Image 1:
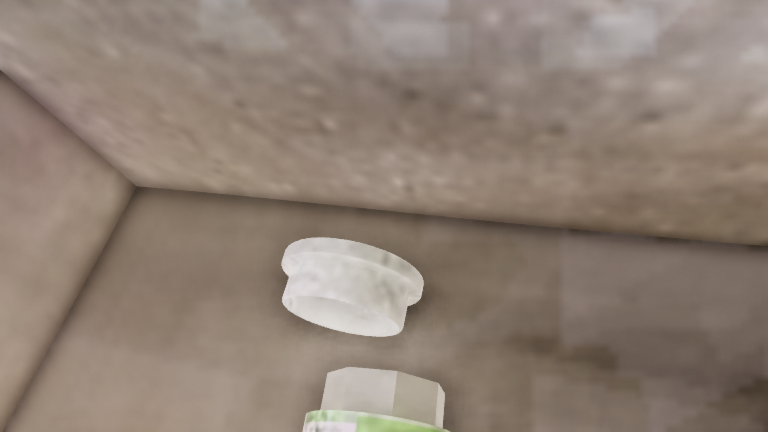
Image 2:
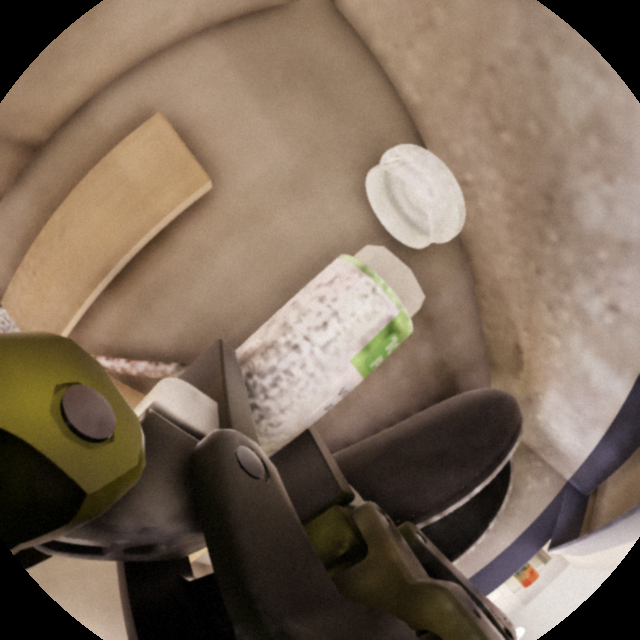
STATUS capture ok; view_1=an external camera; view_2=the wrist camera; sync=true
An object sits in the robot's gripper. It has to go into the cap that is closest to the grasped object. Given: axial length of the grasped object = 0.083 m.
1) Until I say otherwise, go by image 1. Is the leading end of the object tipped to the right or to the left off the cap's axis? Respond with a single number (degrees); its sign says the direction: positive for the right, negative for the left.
-3
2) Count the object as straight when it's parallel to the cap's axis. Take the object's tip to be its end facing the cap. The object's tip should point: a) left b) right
b
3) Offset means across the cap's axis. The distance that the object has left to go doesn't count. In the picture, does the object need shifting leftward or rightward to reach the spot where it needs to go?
It needs shifting leftward.
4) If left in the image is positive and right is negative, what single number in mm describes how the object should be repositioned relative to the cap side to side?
+12 mm
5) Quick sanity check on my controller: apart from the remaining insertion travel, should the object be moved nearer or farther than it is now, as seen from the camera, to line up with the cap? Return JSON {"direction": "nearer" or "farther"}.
{"direction": "farther"}
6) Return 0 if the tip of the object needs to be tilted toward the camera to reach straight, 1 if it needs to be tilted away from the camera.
0
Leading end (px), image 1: [386, 383]
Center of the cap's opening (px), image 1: [342, 316]
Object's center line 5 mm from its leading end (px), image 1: [383, 409]
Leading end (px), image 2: [394, 276]
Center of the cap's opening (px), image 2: [396, 209]
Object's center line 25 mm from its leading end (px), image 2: [329, 335]
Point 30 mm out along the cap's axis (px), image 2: [315, 263]
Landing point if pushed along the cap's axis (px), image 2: [426, 252]
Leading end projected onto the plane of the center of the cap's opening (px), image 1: [399, 318]
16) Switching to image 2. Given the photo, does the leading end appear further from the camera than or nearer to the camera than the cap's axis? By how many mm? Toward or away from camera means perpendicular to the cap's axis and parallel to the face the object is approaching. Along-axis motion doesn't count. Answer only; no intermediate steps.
0 mm
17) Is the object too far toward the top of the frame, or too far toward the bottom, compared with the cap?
Too far toward the bottom
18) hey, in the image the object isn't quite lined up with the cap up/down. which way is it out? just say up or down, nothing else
down
